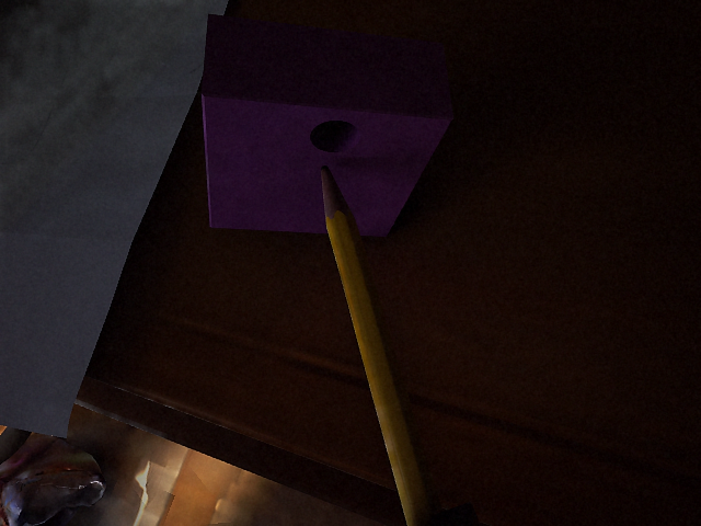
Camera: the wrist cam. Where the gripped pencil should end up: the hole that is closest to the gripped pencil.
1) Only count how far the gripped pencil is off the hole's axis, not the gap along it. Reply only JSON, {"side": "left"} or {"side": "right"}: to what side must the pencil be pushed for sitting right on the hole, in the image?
{"side": "right"}

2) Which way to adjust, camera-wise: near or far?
Near.

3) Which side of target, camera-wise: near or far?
Far.

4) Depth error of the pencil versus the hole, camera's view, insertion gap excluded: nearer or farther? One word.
farther

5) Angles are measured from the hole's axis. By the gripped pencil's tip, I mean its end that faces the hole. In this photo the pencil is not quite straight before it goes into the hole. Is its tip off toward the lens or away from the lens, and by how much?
Away from the lens, 3°

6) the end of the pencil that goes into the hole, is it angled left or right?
left

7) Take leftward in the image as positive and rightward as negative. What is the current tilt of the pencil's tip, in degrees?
12°
